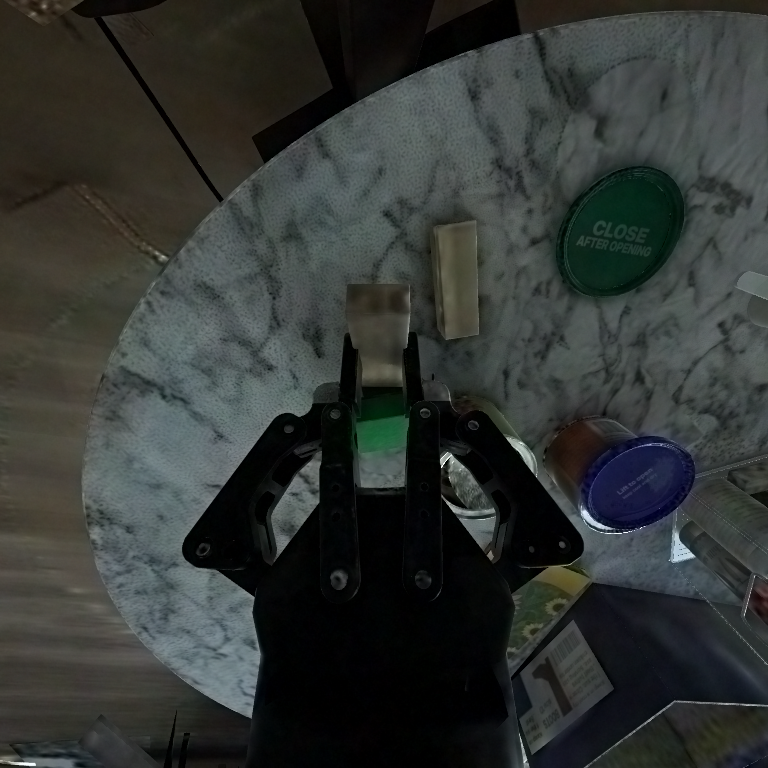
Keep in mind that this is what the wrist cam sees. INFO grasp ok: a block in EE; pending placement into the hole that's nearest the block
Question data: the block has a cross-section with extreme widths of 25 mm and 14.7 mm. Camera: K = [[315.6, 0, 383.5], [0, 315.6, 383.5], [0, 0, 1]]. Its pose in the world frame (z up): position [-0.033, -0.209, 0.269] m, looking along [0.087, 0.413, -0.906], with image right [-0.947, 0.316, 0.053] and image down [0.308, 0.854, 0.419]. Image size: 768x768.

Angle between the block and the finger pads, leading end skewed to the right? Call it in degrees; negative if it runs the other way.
0

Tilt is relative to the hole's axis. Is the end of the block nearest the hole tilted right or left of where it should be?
left

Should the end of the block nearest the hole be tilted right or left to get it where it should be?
right

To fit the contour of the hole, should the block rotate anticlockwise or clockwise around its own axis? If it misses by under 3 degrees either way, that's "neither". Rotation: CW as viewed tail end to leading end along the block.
anticlockwise

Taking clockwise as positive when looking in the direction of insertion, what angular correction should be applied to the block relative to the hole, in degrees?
-8°

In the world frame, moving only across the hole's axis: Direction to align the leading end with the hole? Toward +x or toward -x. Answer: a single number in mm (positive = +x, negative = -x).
+2

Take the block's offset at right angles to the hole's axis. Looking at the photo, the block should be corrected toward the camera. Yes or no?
Yes

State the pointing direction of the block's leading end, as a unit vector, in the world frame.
[0.18, 0.71, -0.68]

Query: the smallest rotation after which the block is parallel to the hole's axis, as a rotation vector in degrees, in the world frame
[9, 0, 3]

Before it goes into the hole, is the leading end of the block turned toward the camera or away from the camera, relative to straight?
away

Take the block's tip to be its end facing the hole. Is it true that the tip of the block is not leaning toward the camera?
Yes
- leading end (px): [382, 375]
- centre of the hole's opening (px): [379, 381]
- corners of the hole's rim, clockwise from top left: [356, 373], [400, 366], [404, 390], [358, 397]
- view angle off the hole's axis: 31 degrees
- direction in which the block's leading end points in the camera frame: [0.02, 0.38, 0.93]
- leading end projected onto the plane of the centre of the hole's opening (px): [382, 377]
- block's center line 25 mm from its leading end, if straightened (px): [378, 351]
